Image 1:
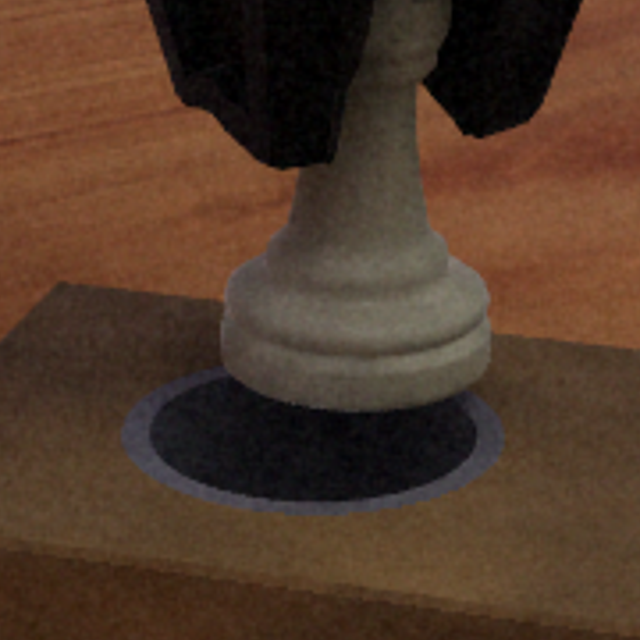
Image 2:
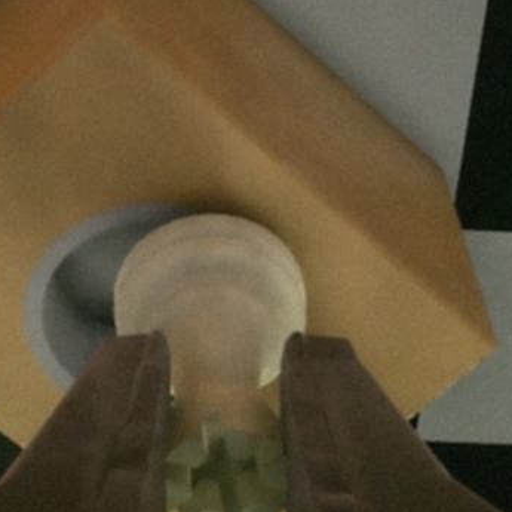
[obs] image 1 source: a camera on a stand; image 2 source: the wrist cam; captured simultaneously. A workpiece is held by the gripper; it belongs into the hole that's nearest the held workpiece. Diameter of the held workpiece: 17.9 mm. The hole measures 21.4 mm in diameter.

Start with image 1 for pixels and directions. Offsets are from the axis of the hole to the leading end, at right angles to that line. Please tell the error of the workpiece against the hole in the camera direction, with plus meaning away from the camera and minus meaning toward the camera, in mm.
+6.1 mm
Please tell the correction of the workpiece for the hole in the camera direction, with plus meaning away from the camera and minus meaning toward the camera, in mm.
-6.1 mm
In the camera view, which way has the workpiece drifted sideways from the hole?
To the right
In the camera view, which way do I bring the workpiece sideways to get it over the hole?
To the left
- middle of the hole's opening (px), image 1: (313, 431)
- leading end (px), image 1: (355, 359)
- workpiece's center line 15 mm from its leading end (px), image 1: (360, 142)
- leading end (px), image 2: (209, 293)
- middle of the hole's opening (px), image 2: (152, 314)
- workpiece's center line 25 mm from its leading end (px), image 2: (223, 466)
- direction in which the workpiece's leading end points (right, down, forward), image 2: [-0.05, -0.43, 0.90]
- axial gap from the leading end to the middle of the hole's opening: 2.5 mm
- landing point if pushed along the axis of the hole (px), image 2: (208, 278)
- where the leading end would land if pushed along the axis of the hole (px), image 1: (354, 394)
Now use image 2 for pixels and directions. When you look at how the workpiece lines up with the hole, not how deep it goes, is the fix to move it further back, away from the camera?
Yes
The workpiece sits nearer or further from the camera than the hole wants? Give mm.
Nearer, 3.9 mm.
